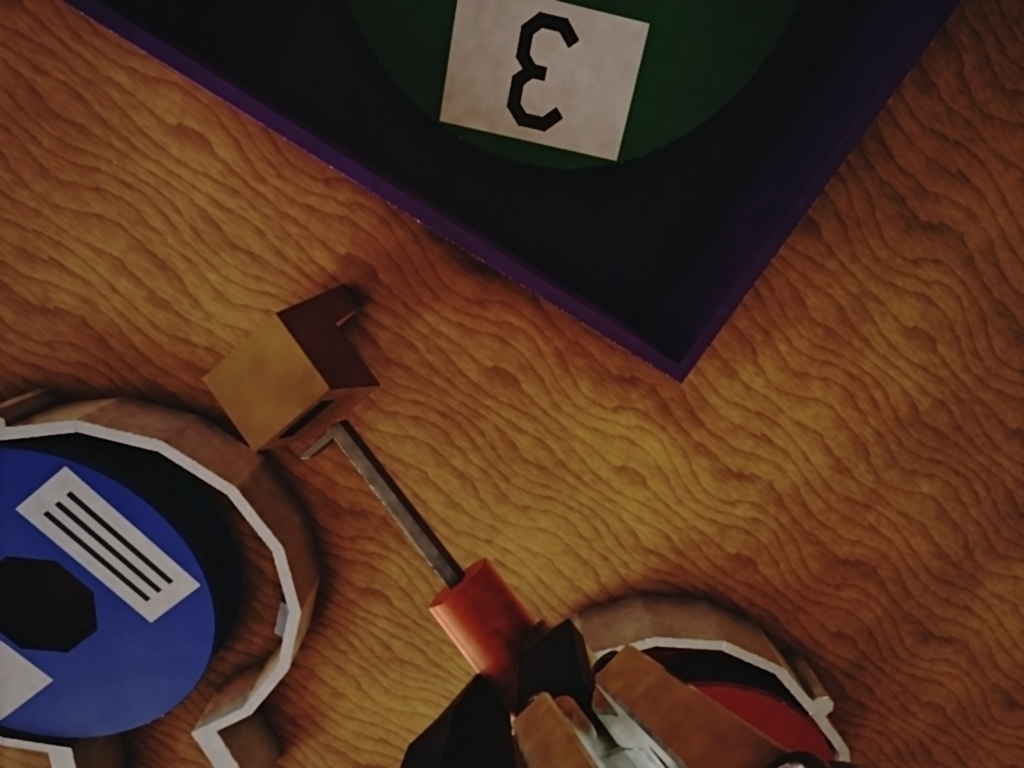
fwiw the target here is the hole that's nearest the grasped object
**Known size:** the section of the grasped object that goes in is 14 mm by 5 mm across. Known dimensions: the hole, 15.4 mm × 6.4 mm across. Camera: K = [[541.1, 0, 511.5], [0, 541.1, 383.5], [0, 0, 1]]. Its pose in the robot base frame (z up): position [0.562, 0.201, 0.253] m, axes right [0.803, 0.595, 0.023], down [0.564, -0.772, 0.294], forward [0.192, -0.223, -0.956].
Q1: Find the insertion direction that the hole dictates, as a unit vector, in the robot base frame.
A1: [-0.91, 0.23, -0.33]
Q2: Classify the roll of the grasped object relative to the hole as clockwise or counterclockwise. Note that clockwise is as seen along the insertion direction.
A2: clockwise
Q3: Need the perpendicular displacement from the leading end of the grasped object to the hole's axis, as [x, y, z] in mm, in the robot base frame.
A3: [-0.7, 0.9, 2.6]
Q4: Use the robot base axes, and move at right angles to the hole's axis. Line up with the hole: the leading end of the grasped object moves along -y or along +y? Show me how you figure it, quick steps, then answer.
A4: Move right ≈ -0.7 mm, along [0.37, 0.81, -0.45]
Move farther from the camera ≈ -2.8 mm, along [0.16, -0.54, -0.83]
y: -0.7 × 0.81 + -2.8 × -0.54 = 0.9 mm
So: +y
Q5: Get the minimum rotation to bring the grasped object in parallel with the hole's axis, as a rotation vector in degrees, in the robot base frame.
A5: [0, -2, -1]
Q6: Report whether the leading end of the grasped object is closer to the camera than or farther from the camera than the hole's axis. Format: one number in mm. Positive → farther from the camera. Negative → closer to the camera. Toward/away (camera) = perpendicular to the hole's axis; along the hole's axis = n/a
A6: +2.8
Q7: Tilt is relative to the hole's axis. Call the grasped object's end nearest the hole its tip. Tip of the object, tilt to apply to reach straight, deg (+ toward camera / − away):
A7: -2°
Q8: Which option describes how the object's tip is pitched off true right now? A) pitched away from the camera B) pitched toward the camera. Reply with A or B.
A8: B
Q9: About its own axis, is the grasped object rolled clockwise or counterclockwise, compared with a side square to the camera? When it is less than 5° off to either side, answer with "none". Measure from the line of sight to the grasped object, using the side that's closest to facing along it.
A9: counterclockwise
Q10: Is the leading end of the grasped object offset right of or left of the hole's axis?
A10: right
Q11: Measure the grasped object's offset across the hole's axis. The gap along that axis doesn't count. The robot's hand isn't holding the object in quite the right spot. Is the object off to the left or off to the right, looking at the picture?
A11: It's off to the right.
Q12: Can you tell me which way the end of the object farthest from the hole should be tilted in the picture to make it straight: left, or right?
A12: Left
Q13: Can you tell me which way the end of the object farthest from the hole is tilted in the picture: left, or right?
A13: Right
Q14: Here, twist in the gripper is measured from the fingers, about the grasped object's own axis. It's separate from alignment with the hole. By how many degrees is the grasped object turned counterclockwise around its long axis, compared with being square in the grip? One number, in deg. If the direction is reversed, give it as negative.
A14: +6
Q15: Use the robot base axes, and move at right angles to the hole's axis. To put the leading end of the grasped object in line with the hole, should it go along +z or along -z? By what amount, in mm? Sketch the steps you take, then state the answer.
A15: Move right ≈ -0.7 mm, along [0.37, 0.81, -0.45]
Move farther from the camera ≈ -2.8 mm, along [0.16, -0.54, -0.83]
z: -0.7 × -0.45 + -2.8 × -0.83 = 2.6 mm
So: +z, 2.6 mm
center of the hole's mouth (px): (306, 419)
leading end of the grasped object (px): (322, 436)
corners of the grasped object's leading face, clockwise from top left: (297, 454), (338, 420), (347, 418), (307, 451)
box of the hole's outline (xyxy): [277, 399, 335, 439]
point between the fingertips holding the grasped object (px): (522, 649)
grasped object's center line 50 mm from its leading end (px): (442, 593)
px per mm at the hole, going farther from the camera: 1.0
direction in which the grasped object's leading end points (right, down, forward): [-0.62, -0.78, 0.05]
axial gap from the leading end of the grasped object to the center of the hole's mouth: 5.4 mm
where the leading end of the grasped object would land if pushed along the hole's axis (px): (310, 419)
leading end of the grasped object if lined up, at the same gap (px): (318, 436)
